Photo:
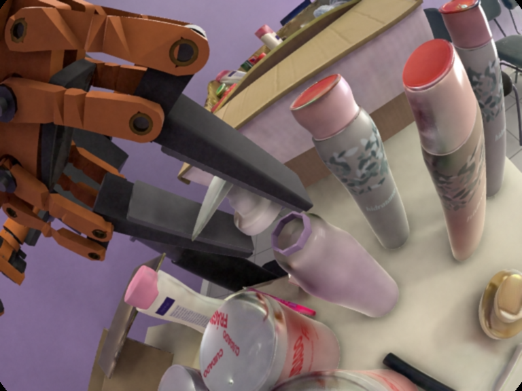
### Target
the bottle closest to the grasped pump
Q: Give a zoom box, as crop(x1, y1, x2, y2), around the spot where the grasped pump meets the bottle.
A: crop(190, 130, 340, 280)
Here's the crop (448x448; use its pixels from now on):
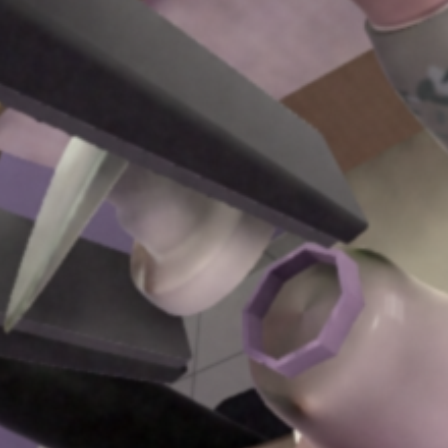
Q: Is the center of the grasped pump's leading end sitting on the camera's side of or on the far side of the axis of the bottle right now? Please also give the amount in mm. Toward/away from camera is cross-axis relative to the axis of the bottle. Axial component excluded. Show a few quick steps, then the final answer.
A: Leading end at [218, 235], bottle at [290, 302]
Gap along the axis ≈ 21.2 mm
Pushed straight on, it lands at [297, 295]
Its miss has a component of 0.8 px towards the camera
Scale that way ≈ 3.39 px/mm
Offset = 0.8 / 3.39 = 0.2 mm
Final answer: 0.2 mm to the camera's side
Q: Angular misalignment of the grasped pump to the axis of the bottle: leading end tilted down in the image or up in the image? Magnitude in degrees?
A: 3 degrees up
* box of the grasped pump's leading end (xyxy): [158, 157, 287, 318]
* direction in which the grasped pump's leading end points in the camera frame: [0.73, 0.52, 0.45]
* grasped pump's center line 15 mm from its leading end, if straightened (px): [153, 185]
